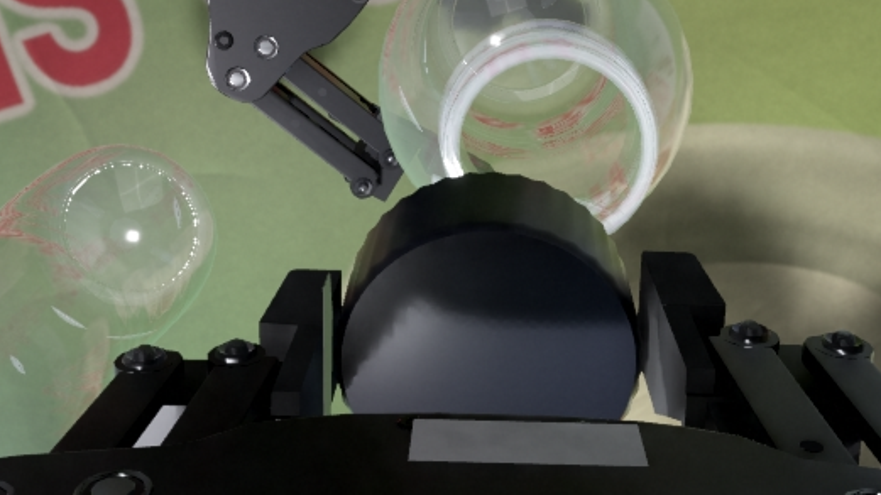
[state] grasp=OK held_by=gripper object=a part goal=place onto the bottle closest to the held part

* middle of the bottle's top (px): [551, 150]
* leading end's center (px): [488, 302]
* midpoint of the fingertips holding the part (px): [490, 314]
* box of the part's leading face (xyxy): [349, 172, 628, 421]
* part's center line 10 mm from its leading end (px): [488, 336]
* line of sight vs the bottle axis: 12 degrees
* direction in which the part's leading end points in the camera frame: [0.01, -0.32, 0.95]
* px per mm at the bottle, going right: 6.5

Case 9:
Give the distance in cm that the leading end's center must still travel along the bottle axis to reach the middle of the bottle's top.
Hard to tell from nearly end-on: about 0 to 1.9 cm. A side view would help.
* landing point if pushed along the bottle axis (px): [487, 268]

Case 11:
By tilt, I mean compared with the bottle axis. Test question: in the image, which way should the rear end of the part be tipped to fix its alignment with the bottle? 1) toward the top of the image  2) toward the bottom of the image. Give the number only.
1

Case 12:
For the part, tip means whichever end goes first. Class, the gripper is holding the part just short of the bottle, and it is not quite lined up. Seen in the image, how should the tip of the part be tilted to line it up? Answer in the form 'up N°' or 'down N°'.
down 8°

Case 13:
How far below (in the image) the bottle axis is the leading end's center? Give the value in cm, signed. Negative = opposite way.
1.9

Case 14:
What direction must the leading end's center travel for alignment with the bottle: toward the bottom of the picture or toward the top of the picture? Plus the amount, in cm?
up, 1.9 cm

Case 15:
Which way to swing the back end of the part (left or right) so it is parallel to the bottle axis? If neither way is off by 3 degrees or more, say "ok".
ok

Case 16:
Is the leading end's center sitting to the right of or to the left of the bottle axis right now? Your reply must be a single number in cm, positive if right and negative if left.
-1.0
